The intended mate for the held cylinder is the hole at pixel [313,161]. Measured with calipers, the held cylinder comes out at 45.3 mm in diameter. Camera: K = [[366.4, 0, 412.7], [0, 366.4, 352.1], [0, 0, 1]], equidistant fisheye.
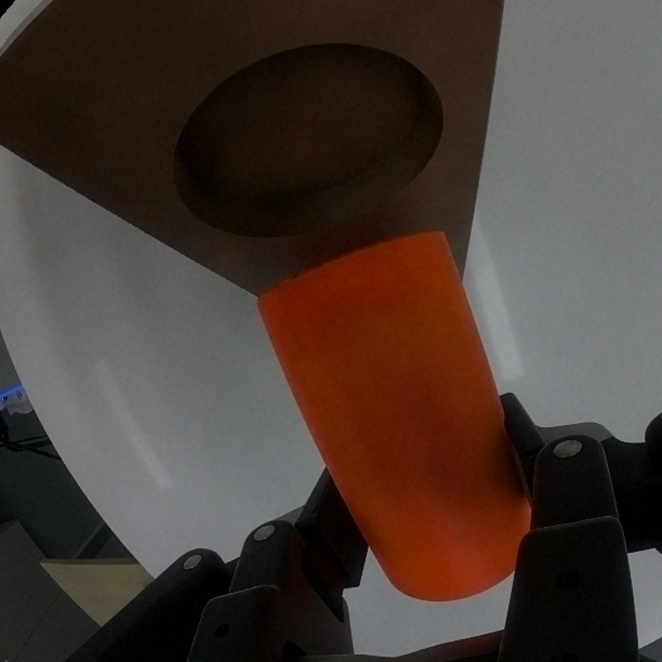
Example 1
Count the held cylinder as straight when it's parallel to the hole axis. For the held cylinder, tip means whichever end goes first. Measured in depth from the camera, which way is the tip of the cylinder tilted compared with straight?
Toward the camera
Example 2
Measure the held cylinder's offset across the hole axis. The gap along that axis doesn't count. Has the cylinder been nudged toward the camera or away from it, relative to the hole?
Away from it
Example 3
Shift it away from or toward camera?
Toward
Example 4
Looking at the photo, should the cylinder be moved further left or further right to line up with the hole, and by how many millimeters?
Further left, 0.7 mm
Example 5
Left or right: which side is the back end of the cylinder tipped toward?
Right
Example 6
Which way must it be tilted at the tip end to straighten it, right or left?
right
